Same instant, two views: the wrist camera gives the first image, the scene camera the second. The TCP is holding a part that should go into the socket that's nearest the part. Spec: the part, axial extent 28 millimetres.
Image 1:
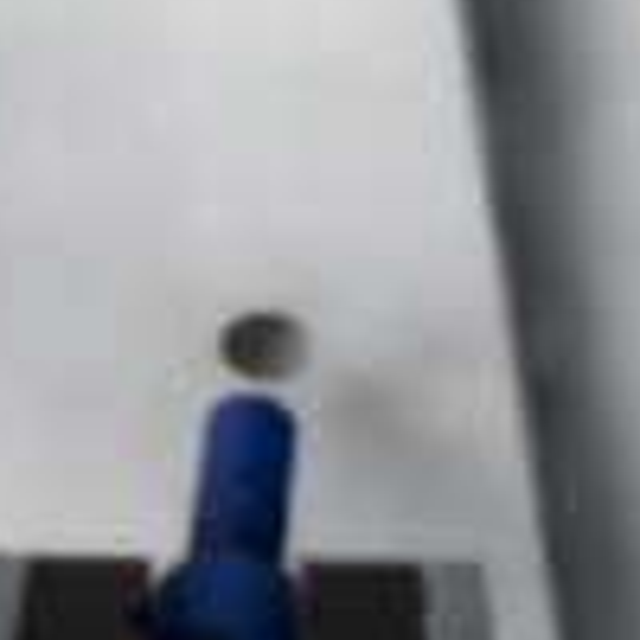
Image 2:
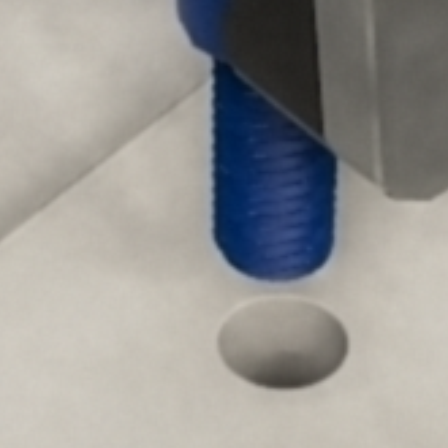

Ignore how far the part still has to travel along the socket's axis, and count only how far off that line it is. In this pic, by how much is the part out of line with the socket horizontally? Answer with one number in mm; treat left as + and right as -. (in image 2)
+0.9 mm

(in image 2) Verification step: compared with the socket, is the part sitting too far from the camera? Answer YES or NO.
NO
